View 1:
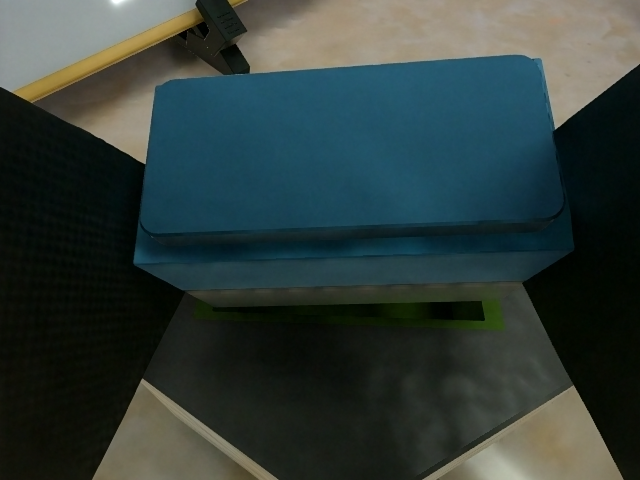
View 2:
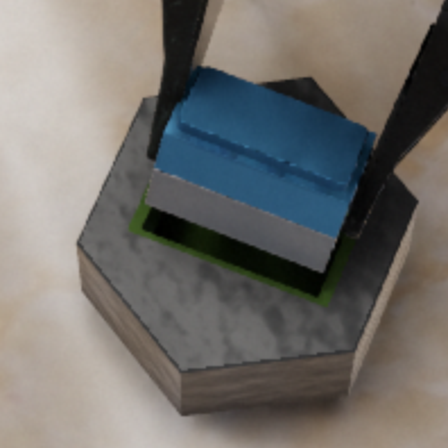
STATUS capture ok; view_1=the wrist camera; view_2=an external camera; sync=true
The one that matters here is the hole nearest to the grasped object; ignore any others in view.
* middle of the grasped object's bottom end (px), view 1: (351, 236)
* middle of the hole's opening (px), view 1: (347, 258)
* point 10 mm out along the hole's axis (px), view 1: (349, 235)
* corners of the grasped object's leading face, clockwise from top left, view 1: (222, 181), (482, 168), (500, 300), (214, 307)
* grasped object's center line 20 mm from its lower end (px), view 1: (347, 203)
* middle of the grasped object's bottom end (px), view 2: (248, 204)
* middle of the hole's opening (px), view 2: (247, 221)
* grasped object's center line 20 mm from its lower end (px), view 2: (260, 167)
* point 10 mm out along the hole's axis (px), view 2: (247, 210)
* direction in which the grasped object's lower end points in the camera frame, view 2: [-0.13, 0.57, 0.81]
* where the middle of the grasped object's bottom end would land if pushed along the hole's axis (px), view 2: (247, 217)
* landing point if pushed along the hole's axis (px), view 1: (349, 263)
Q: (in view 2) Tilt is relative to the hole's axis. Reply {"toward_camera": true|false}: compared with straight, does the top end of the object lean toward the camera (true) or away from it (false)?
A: {"toward_camera": false}
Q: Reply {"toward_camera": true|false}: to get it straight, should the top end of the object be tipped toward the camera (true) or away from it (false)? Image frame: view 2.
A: {"toward_camera": true}
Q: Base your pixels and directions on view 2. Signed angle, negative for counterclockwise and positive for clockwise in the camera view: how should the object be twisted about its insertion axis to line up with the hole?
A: 2°
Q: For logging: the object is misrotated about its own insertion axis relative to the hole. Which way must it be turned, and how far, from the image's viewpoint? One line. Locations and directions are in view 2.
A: clockwise 2 degrees
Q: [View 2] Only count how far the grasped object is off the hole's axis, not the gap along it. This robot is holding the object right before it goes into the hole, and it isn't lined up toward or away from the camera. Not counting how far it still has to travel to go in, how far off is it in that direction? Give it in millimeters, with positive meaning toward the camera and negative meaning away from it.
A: -2 mm
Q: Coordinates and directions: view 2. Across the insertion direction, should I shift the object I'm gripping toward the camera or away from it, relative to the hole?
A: I should shift it toward the camera.
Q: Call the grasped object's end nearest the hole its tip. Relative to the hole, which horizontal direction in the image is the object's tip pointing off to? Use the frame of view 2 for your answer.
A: Left
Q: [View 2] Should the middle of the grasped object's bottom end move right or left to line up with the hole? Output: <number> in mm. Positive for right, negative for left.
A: 0
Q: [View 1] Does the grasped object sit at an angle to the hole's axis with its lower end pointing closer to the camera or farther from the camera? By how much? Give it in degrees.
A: 18° farther
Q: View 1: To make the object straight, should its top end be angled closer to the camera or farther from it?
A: It should be angled farther from the camera.
